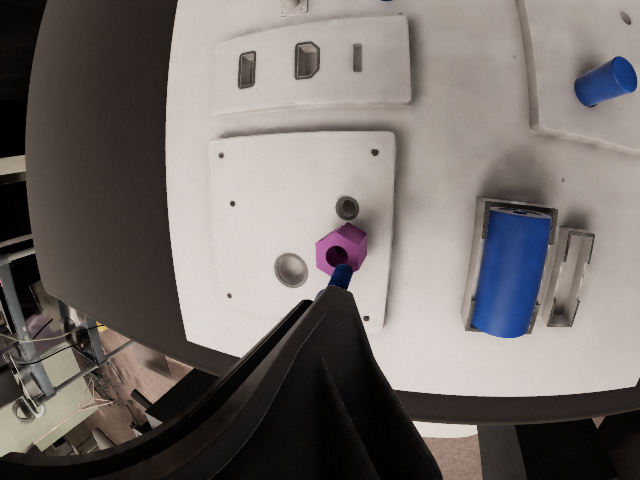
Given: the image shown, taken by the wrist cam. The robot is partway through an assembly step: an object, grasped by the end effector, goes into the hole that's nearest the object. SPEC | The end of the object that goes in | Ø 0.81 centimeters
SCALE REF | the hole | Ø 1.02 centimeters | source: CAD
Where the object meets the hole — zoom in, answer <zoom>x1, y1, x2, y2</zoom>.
<zoom>310, 210, 410, 310</zoom>
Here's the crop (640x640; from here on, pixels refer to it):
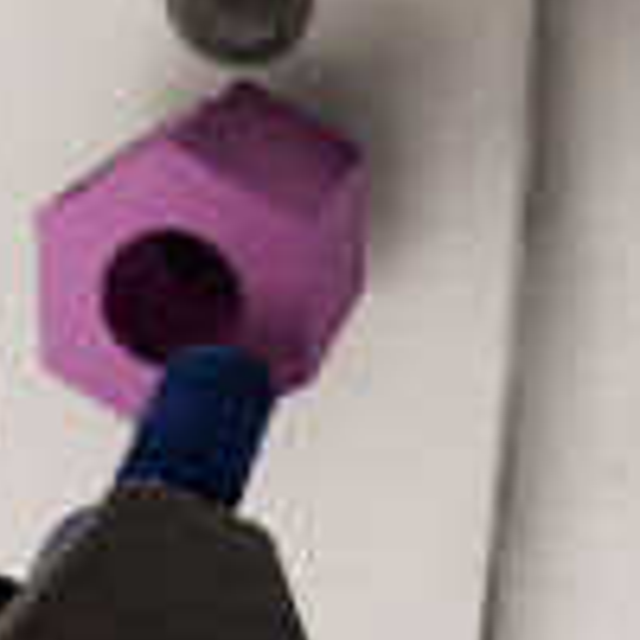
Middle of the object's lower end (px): [218, 388]
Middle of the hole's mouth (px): [170, 300]
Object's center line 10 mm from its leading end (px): [183, 477]
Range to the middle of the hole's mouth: 13.1 cm
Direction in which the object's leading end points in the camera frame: [0.29, -0.49, 0.82]
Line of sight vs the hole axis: 22 degrees
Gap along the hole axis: 2.7 mm
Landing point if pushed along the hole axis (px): [227, 376]
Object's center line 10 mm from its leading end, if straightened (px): [183, 439]
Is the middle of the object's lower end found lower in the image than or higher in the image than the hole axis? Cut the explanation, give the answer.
Lower
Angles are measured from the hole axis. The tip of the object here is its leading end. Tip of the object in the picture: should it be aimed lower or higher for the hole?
lower
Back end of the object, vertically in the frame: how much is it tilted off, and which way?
16°, down
